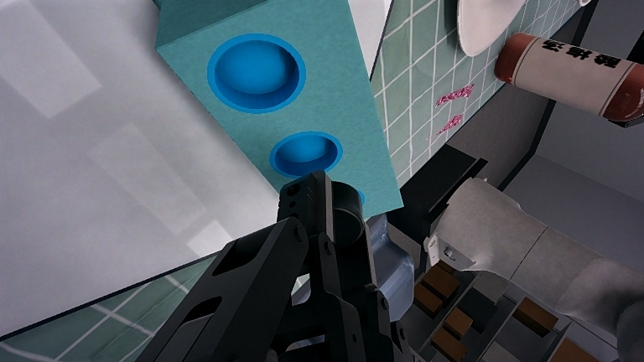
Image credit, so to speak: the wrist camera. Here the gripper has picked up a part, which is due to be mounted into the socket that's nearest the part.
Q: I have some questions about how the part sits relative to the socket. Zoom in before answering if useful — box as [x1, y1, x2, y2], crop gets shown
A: [240, 100, 400, 260]
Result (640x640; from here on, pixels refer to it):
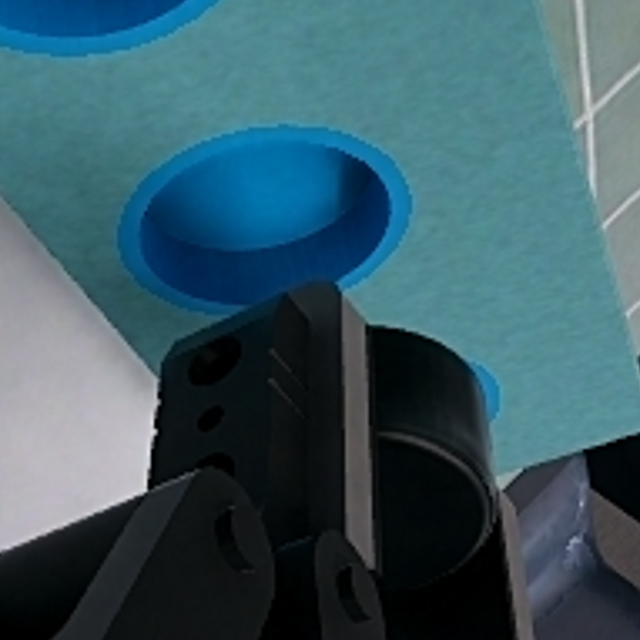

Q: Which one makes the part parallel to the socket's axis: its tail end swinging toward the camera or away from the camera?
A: Away

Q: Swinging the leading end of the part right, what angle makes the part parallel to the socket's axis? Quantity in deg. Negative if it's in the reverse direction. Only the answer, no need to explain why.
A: -7

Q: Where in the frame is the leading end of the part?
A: (359, 415)

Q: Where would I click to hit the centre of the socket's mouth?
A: (266, 228)

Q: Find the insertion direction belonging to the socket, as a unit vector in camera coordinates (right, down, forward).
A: [-0.17, -0.81, 0.56]

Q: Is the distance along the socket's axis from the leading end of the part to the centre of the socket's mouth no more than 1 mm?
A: No

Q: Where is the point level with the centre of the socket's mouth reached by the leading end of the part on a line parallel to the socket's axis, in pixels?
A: (317, 219)
